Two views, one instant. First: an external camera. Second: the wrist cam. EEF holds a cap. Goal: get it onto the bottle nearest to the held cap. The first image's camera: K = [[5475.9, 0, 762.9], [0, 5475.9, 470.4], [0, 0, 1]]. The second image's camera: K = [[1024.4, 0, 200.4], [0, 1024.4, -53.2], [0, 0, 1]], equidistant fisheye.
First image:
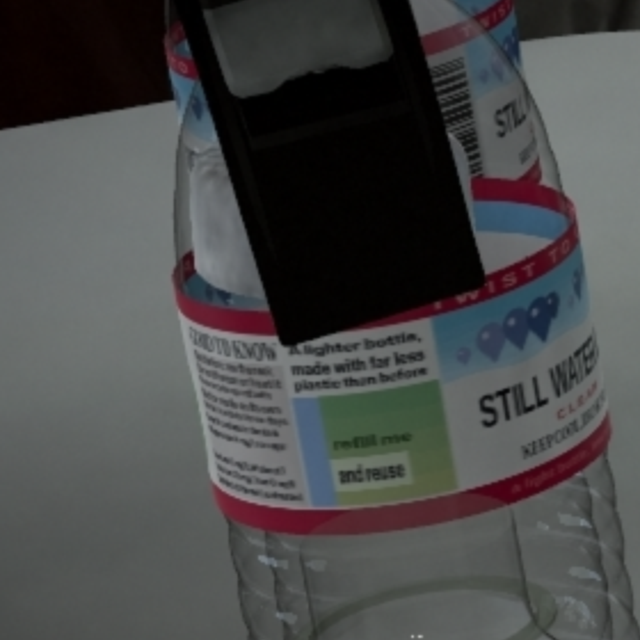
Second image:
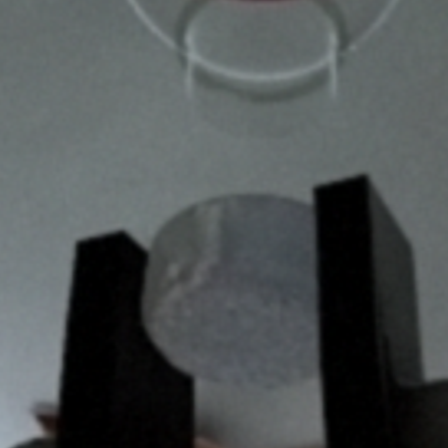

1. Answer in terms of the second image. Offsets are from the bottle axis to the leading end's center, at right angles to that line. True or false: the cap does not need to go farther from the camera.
True
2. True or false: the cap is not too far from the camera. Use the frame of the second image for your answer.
False
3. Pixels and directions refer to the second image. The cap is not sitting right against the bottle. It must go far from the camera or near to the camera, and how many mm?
Near to the camera, by 2.3 mm.
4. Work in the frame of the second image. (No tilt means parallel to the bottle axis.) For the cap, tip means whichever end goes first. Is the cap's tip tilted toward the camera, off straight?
No.
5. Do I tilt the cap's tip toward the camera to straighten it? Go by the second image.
Yes.
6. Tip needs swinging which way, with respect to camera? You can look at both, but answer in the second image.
Toward the camera.
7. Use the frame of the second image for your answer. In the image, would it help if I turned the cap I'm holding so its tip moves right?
No
